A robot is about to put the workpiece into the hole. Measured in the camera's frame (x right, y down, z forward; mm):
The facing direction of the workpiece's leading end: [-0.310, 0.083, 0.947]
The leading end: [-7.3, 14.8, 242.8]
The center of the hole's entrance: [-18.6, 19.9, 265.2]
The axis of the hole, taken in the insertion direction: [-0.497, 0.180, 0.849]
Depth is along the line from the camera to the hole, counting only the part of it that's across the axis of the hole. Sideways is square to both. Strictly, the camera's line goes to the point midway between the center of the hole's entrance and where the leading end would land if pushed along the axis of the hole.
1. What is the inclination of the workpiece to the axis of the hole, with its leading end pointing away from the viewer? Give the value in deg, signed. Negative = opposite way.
13.1
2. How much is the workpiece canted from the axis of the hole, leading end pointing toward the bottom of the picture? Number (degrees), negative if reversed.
-2.9
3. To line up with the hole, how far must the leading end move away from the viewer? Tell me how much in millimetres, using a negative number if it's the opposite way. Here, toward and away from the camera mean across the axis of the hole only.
1.5
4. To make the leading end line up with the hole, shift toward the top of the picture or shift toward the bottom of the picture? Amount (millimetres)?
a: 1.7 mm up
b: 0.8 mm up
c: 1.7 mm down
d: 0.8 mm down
d
